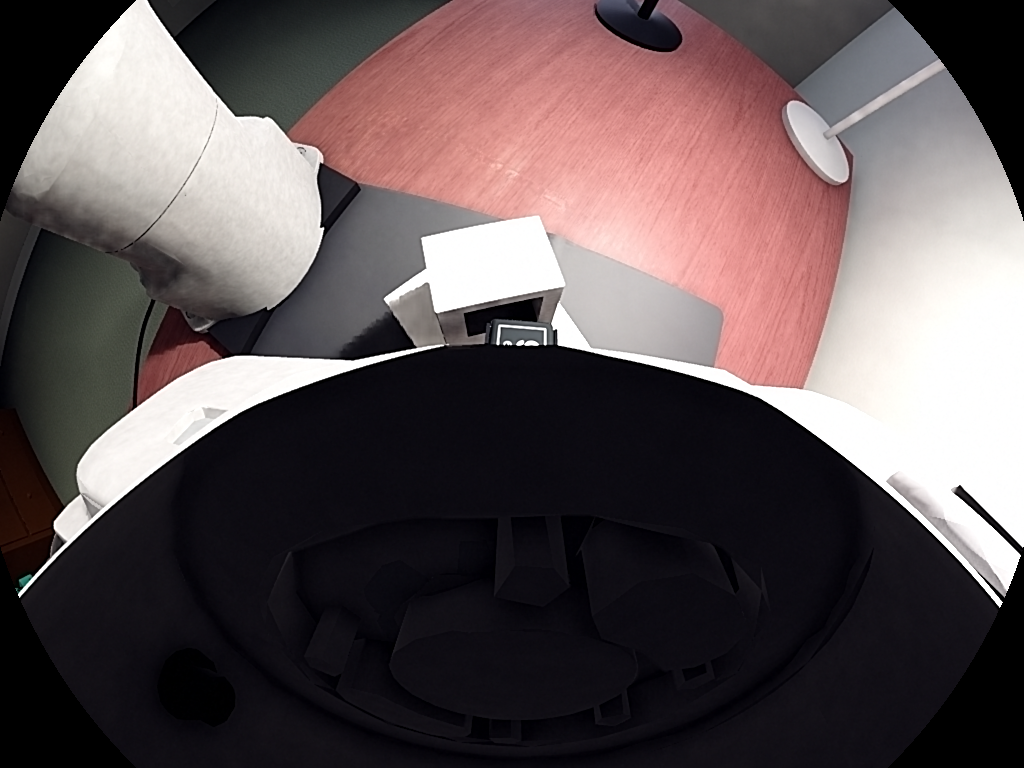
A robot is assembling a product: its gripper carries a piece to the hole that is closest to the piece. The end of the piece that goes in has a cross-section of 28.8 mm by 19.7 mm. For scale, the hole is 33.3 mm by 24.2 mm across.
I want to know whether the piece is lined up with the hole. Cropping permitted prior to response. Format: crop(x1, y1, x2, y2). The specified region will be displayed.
crop(400, 220, 610, 430)
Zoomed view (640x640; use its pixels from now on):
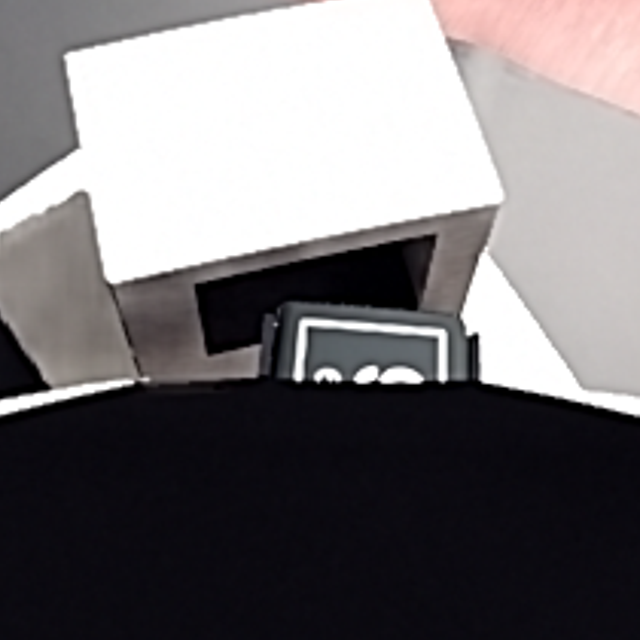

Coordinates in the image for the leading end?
(369, 341)

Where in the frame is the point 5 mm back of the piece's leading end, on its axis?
(368, 370)

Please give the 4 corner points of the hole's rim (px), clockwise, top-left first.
(193, 283), (438, 232), (420, 309), (206, 356)

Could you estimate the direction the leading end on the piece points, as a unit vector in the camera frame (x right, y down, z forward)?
[0.05, -0.87, 0.50]

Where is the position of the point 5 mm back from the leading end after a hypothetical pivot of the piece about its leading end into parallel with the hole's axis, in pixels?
(378, 373)

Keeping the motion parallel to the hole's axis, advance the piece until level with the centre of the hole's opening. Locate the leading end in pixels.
(355, 293)

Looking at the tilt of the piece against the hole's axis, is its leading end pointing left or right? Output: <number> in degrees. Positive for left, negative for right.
-15

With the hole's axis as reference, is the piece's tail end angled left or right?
Left

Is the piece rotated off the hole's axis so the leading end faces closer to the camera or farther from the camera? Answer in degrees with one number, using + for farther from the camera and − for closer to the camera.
17

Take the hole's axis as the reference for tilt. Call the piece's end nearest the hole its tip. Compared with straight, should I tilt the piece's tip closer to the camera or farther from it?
Closer to the camera.

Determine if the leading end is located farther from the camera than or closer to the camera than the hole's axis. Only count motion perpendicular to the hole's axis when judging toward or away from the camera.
Farther

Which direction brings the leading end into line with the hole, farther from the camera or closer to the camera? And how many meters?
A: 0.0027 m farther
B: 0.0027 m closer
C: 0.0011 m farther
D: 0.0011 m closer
B

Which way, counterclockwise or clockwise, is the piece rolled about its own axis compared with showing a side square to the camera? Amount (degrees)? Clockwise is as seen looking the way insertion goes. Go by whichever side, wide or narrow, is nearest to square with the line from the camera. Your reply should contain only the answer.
Clockwise, 2°

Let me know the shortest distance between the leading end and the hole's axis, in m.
0.0061 m
